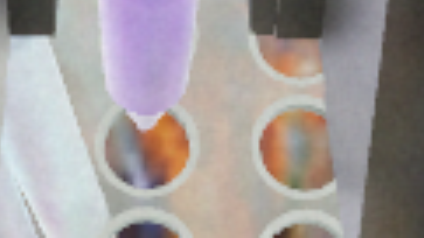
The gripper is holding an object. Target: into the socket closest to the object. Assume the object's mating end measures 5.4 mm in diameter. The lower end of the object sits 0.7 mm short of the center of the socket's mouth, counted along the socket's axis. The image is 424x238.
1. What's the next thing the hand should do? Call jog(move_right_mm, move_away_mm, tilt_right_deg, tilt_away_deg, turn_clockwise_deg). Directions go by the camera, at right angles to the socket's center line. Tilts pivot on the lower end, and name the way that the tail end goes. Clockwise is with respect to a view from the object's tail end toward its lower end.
jog(0.2, -2.1, 0, -6, 0)
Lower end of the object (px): [145, 126]
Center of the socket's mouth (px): [146, 144]
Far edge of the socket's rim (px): [147, 101]
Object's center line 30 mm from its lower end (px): [147, 24]
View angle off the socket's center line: 15°
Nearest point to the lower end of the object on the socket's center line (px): [147, 142]
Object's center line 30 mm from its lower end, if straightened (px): [146, 51]
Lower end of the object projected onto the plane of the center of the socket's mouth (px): [145, 128]
